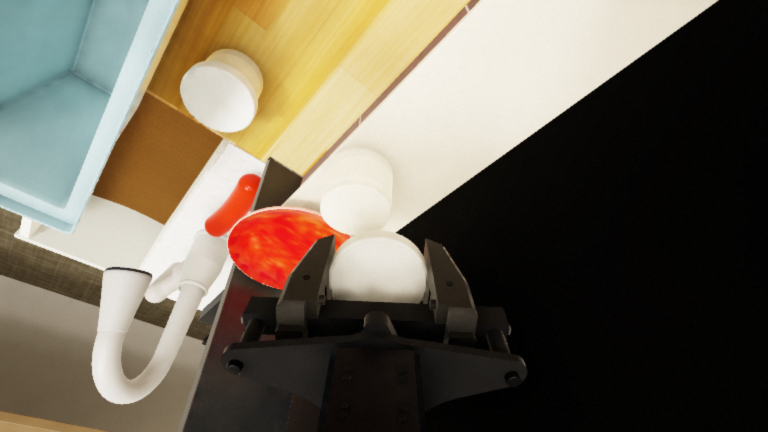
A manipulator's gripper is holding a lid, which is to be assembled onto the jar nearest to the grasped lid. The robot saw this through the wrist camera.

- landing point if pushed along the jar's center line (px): (381, 209)
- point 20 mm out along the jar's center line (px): (352, 239)
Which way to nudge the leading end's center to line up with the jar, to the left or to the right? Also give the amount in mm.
left, 14.2 mm
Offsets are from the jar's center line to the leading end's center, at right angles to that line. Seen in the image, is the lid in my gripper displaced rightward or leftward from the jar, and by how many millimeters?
Rightward, 14.2 mm
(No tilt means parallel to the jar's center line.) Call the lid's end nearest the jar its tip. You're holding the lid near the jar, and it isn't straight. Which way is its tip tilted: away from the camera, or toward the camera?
away
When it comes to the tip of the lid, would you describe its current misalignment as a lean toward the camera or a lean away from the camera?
Away
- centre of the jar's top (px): (355, 212)
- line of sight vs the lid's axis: 31.0°
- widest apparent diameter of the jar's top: 71 px
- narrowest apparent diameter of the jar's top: 49 px
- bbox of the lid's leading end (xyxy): [330, 229, 426, 313]
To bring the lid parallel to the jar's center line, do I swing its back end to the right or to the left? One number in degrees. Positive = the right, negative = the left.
0.8
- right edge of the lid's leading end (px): (426, 277)
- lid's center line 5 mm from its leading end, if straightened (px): (378, 282)
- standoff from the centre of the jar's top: 42.3 mm
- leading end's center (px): (378, 273)
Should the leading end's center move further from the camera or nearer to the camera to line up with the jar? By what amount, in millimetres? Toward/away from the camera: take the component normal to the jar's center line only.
further, 3.6 mm
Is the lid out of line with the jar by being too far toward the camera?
Yes
